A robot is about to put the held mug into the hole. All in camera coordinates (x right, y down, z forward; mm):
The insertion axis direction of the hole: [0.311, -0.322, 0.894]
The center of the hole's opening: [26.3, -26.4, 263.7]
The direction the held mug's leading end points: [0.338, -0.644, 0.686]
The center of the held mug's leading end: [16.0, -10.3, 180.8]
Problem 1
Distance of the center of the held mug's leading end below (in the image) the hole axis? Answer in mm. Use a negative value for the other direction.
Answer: -13
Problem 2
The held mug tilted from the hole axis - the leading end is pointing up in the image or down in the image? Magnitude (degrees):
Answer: up, 22 degrees
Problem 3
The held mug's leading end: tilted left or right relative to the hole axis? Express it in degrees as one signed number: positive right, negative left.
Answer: 3
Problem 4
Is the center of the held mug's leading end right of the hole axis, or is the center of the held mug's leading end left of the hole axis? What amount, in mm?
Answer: right, 16 mm
